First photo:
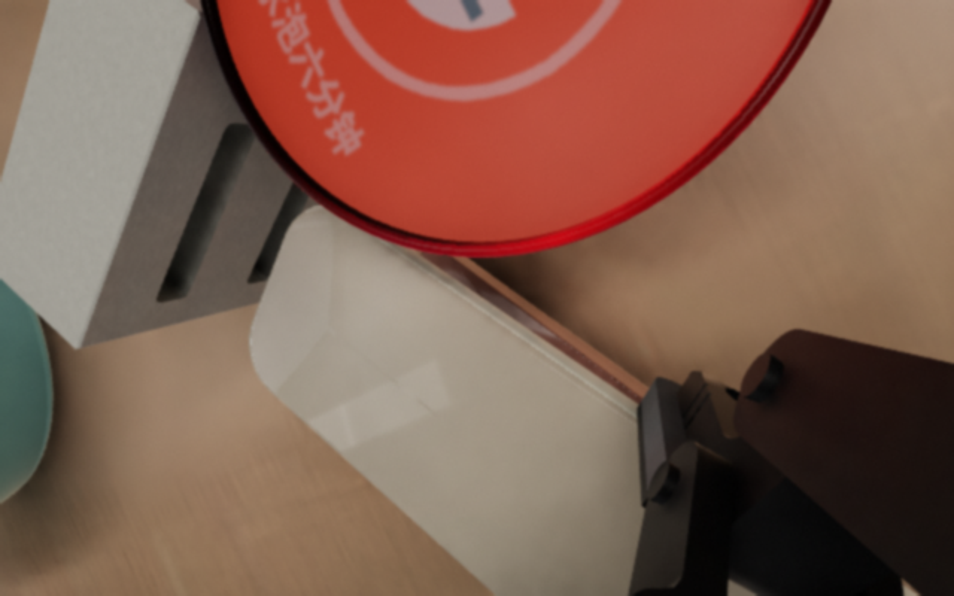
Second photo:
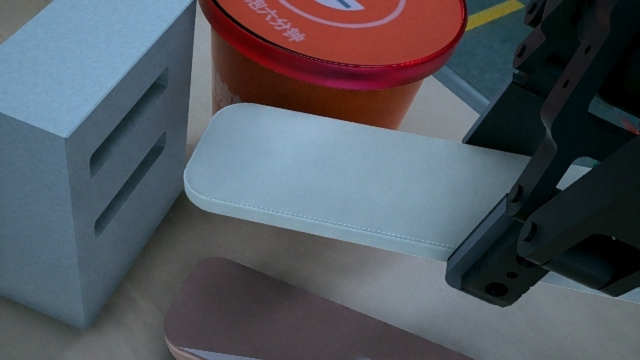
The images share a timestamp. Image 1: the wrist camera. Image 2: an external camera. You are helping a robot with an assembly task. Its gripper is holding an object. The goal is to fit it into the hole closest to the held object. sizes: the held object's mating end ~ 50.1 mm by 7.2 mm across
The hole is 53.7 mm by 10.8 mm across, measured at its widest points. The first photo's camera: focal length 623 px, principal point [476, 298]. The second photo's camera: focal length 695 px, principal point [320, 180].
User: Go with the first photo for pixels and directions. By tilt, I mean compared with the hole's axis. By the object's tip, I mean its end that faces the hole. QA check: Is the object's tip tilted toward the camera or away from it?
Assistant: The tip is tilted 10° away from the camera.
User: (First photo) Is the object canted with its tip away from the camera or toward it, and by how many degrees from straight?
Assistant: Tip away from the camera, 10°
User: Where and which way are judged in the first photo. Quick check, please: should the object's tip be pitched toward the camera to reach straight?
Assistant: Yes
